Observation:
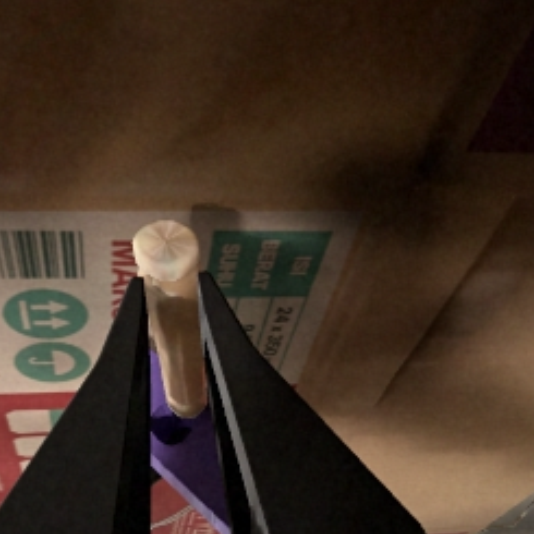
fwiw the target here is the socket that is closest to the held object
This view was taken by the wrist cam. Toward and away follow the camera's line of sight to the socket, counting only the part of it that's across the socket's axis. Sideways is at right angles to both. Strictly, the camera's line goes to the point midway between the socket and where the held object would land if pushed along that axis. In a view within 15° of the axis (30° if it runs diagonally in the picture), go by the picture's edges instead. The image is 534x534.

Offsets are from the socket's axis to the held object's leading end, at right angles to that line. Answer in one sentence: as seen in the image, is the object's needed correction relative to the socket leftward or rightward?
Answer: Its needed correction is leftward.
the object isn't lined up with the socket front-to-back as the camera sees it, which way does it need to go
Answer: forward, toward the camera
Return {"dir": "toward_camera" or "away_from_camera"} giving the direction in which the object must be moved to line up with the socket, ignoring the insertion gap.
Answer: {"dir": "toward_camera"}
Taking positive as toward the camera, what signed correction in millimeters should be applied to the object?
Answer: +4 mm
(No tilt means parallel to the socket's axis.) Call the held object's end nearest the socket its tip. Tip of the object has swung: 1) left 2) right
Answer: 1
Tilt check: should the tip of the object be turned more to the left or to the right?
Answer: right
